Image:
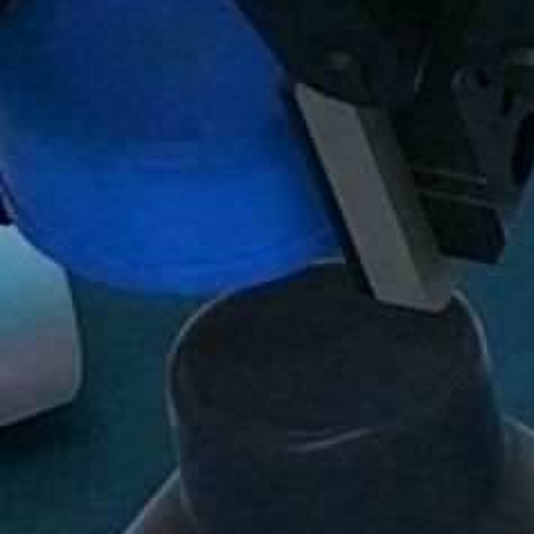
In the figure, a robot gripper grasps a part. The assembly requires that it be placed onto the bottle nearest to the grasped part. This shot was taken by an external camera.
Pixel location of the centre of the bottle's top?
(321, 344)
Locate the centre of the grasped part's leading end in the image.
(200, 170)
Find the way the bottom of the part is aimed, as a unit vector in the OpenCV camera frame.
[0.02, 0.78, 0.63]
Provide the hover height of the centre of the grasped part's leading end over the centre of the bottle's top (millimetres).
15.3 mm
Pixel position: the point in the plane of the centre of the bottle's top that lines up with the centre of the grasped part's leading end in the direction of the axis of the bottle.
(226, 310)
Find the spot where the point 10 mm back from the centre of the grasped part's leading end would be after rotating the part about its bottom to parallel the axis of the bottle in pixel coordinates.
(182, 76)
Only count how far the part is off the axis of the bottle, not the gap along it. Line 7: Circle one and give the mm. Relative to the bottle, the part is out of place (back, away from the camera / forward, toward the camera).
Back, away from the camera, 7.4 mm
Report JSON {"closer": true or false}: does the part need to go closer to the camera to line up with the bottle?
{"closer": true}
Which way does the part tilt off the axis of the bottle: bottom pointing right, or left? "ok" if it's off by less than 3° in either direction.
Left
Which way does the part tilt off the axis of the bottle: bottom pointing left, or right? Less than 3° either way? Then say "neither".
Left
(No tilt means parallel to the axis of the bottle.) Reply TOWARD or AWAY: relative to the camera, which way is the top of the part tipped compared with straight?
TOWARD
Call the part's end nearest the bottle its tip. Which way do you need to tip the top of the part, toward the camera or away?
away
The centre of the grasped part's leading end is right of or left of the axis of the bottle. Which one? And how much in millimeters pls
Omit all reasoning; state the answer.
Left, 7.5 mm
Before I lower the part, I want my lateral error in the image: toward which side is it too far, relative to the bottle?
The left.
